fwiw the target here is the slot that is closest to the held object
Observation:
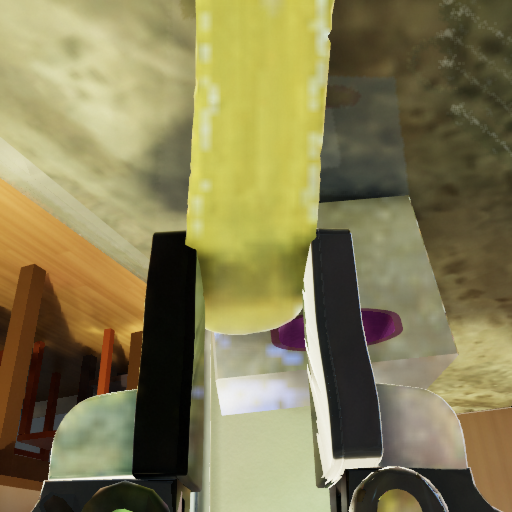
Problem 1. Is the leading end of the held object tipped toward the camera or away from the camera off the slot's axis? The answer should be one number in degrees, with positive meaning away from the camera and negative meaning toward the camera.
+1.1
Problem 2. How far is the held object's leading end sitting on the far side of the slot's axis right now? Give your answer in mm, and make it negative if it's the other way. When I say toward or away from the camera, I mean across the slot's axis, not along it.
-8
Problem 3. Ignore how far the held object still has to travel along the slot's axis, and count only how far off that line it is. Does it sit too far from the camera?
No.
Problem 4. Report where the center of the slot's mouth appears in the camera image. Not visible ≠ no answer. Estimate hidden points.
[336, 329]
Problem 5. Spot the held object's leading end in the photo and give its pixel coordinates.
[248, 329]
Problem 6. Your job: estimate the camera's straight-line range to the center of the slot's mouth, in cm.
13.2 cm
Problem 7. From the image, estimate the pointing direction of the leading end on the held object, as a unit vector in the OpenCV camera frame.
[0.01, 0.49, 0.87]
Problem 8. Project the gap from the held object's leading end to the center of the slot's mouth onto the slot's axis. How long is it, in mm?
8 mm
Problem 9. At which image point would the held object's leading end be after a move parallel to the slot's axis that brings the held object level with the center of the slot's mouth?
[249, 343]
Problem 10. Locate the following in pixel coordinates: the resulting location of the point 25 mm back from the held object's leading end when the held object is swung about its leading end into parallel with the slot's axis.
[248, 276]
